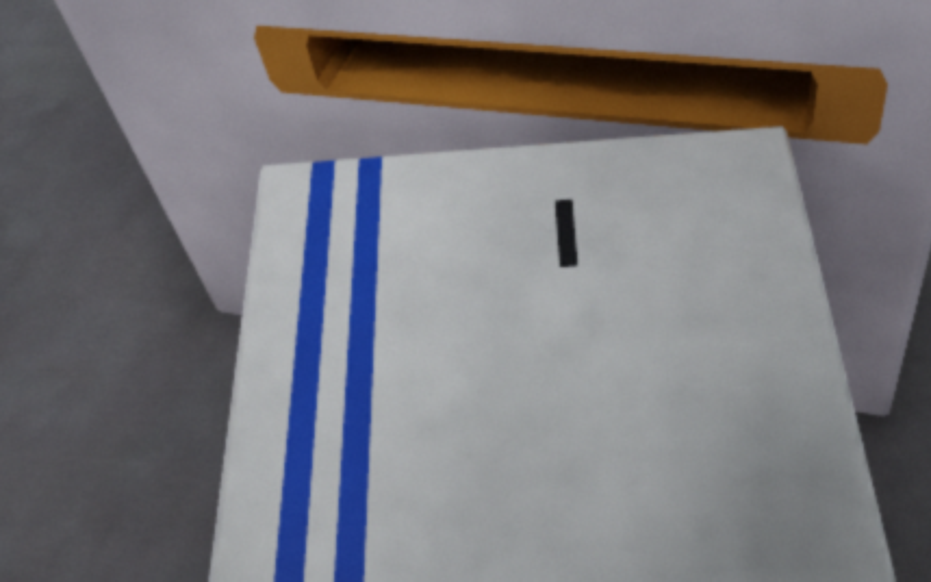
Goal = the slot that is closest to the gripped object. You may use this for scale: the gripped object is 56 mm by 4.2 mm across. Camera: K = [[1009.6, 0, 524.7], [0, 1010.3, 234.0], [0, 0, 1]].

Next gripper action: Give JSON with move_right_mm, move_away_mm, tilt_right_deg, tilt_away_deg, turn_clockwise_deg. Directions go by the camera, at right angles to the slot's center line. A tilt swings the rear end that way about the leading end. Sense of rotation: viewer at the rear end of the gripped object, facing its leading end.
{"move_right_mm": -0.5, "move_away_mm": 0.1, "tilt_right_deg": -20, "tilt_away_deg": -3, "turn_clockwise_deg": -4}

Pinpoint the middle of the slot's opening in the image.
(546, 81)

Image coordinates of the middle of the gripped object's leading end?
(522, 153)

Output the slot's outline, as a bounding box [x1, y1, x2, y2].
[302, 35, 818, 133]

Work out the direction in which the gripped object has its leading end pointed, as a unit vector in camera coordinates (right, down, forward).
[-0.04, -0.83, 0.55]

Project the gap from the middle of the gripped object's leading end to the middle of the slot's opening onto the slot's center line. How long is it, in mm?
12.3 mm

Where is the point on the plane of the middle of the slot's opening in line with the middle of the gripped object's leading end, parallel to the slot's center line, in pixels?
(550, 82)
